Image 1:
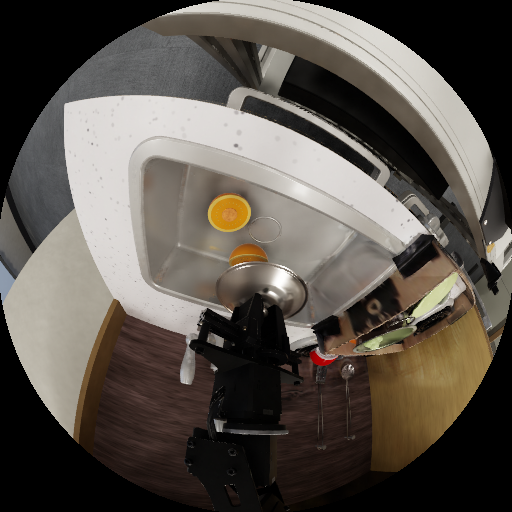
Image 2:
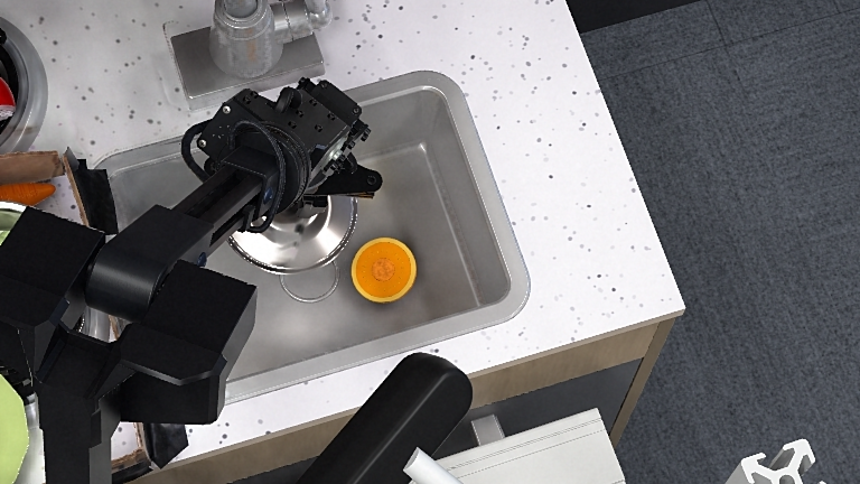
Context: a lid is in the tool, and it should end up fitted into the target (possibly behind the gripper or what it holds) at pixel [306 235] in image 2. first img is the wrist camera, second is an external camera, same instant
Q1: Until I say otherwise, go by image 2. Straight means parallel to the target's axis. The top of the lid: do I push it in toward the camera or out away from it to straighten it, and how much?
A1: Out away from the camera, 5 degrees
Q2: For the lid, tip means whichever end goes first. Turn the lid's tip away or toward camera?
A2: toward
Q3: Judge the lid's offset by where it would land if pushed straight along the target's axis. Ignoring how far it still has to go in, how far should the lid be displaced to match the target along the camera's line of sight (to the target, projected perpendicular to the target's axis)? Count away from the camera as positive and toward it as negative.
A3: -17.1 mm
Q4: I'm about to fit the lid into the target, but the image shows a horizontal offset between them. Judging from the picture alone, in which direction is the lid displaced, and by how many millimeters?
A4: Left, 10.3 mm.
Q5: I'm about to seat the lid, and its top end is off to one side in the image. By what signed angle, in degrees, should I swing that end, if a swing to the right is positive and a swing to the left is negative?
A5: -7°
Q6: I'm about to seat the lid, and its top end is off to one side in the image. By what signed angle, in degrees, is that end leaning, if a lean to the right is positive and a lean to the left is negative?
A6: 7°
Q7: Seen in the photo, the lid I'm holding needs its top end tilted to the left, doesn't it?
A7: Yes
